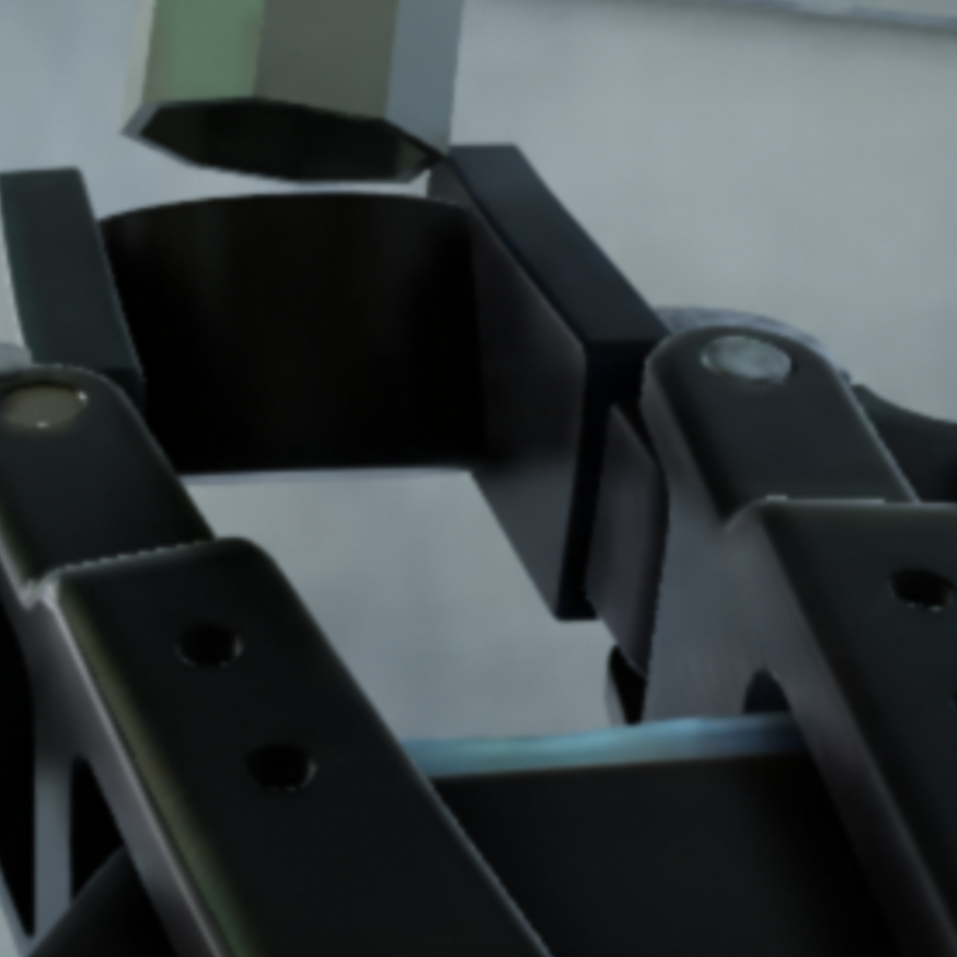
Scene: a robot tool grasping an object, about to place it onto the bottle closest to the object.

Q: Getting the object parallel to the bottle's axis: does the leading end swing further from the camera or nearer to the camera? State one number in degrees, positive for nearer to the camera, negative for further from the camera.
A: -4.2
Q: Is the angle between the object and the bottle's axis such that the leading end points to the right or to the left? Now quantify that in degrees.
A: Left, 9.4°
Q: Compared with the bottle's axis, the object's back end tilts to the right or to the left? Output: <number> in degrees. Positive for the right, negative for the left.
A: +9.4
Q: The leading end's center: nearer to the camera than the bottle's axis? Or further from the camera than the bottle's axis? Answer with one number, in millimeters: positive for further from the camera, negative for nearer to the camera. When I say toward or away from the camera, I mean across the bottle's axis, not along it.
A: +3.5
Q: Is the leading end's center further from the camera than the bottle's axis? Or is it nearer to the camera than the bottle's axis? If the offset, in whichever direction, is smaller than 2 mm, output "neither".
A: Further
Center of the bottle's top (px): x=279, y=146
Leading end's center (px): x=272, y=221
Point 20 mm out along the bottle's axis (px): x=251, y=401
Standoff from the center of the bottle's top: 5.3 mm
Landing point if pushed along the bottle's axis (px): x=279, y=157
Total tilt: 10.3°
